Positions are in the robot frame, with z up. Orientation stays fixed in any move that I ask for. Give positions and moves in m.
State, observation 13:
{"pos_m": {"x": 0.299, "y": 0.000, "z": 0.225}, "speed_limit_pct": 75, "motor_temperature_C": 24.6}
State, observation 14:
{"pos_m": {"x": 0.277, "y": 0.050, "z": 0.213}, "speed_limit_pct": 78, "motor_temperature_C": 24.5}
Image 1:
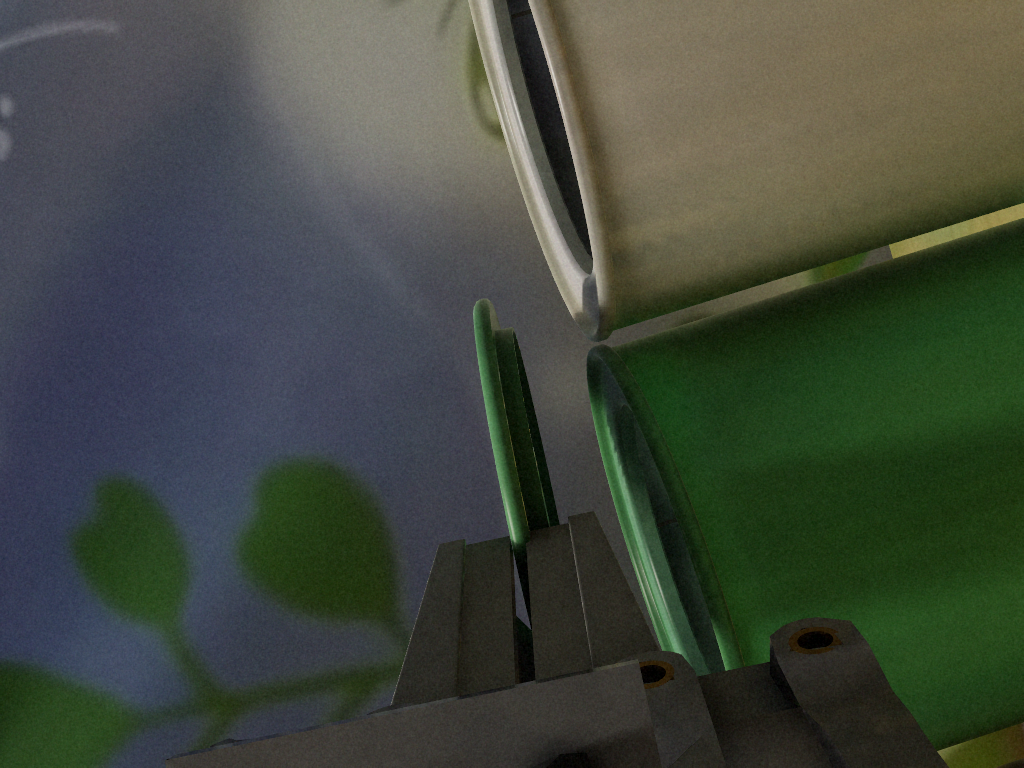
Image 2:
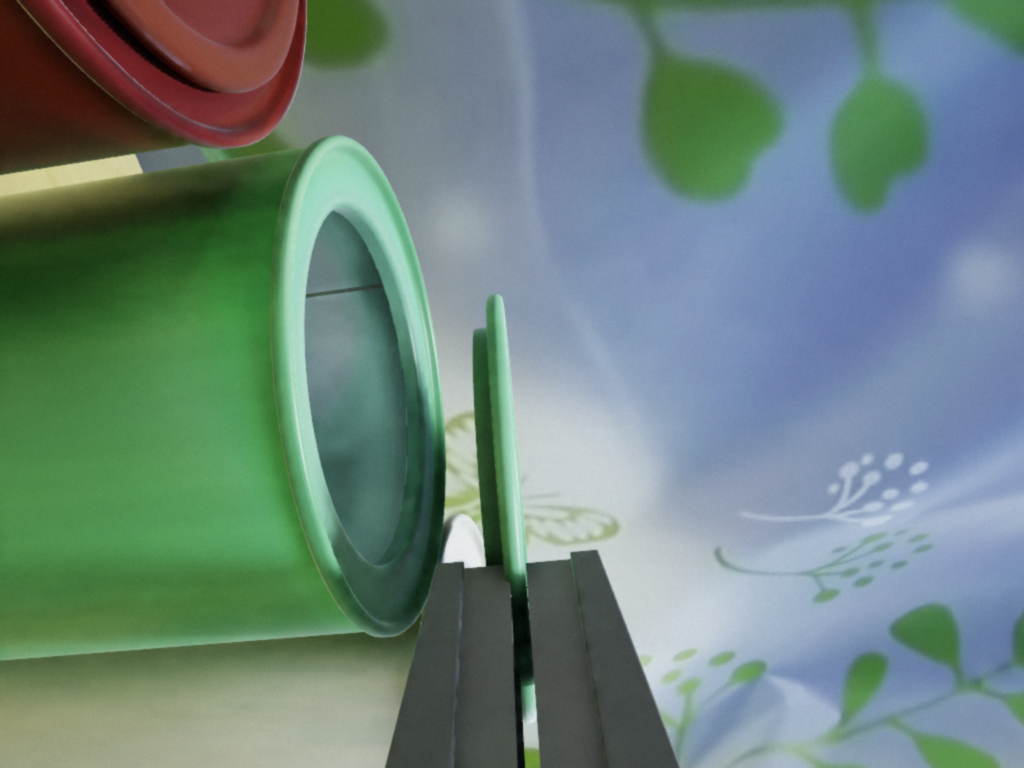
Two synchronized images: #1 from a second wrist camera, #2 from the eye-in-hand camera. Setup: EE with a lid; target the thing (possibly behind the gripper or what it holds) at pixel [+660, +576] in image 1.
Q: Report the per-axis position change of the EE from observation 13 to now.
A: {"x": -0.022, "y": 0.050, "z": -0.012}
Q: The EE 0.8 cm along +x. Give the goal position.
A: {"x": 0.285, "y": 0.050, "z": 0.213}
